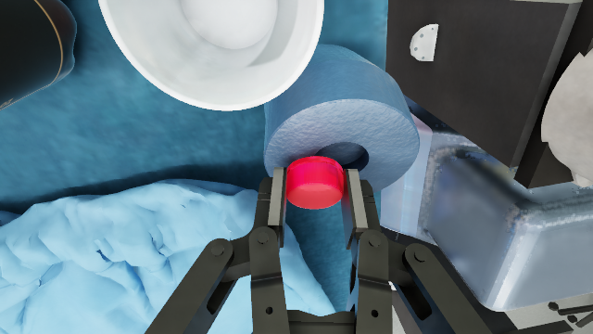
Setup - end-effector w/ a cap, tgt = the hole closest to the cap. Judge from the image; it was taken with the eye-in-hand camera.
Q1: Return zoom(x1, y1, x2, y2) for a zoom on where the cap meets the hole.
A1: zoom(190, 30, 390, 230)
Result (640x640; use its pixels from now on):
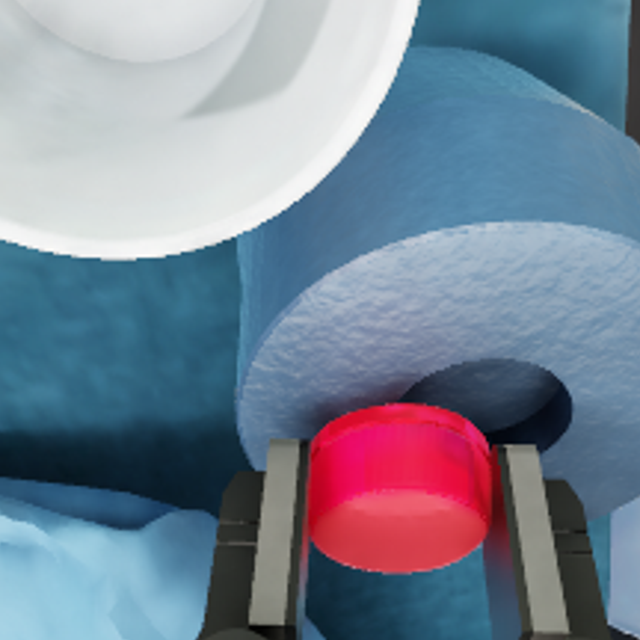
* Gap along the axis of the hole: 6.9 mm
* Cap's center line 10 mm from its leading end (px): (399, 504)
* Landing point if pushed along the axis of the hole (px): (396, 425)
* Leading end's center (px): (399, 455)
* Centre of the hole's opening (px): (480, 420)
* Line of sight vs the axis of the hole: 51°
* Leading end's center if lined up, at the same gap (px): (485, 451)

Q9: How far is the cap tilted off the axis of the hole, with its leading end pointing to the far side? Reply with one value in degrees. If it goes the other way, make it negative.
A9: -4

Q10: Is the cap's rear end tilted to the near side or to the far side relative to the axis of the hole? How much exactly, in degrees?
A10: 4° to the far side

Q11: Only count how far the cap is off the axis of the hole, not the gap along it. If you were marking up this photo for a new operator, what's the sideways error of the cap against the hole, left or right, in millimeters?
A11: Left, 15.2 mm

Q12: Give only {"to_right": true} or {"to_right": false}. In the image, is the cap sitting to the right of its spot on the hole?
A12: {"to_right": false}
